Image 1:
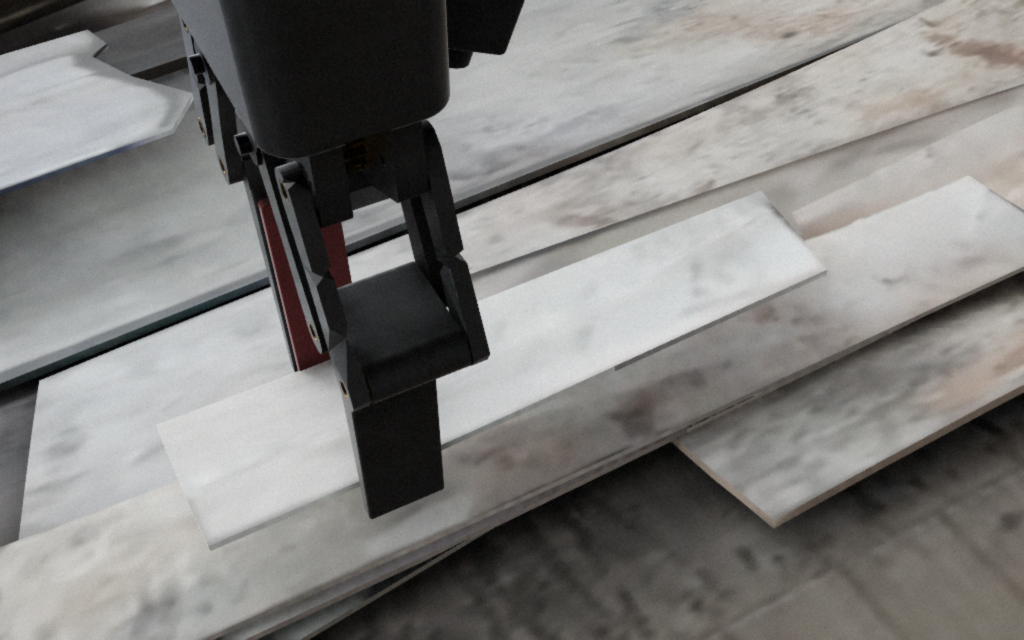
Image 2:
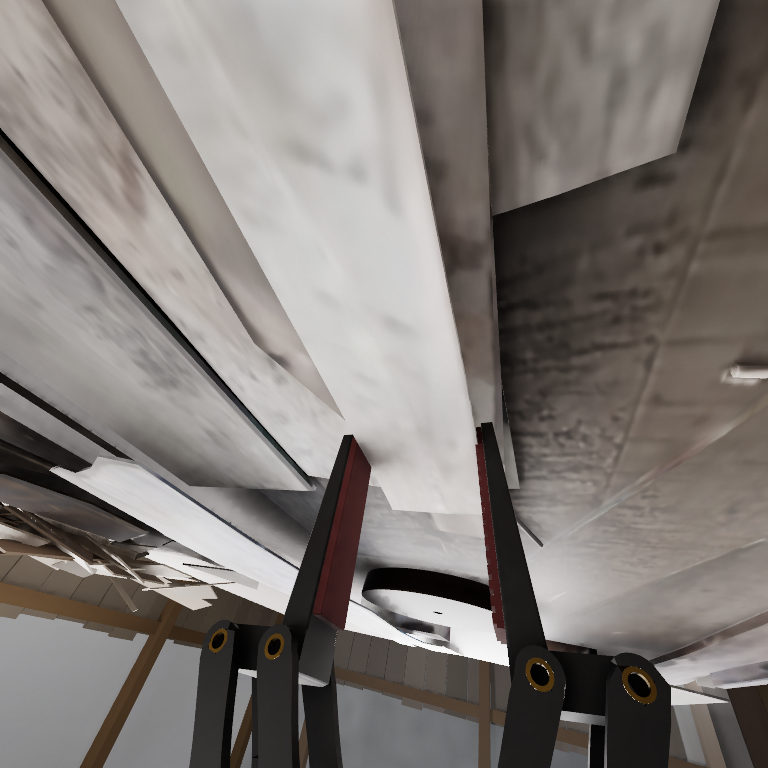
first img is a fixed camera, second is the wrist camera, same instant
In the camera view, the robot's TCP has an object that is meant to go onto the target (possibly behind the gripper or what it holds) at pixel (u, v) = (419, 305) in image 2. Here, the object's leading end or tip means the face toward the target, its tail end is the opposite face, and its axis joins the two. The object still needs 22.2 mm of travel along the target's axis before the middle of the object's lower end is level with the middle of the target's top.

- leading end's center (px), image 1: (528, 344)
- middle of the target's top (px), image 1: (566, 407)
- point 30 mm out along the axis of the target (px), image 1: (555, 339)
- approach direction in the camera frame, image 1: [0.13, 0.74, 0.66]
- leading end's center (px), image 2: (384, 360)
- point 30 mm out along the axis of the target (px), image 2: (406, 363)
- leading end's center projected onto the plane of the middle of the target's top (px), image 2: (395, 320)
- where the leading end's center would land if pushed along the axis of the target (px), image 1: (536, 394)

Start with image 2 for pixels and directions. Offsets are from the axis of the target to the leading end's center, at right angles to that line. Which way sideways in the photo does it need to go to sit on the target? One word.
right

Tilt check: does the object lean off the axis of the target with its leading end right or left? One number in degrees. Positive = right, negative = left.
1

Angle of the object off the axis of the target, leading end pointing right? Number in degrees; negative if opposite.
1

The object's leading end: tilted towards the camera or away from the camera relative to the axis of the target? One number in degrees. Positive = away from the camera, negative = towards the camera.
1

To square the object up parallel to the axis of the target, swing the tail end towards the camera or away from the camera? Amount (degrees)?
away, 1 degree

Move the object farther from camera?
No

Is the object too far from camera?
Yes

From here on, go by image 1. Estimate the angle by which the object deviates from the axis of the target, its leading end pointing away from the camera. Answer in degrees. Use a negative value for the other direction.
-1

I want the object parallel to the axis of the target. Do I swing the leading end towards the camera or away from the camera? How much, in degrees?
away, 1 degree
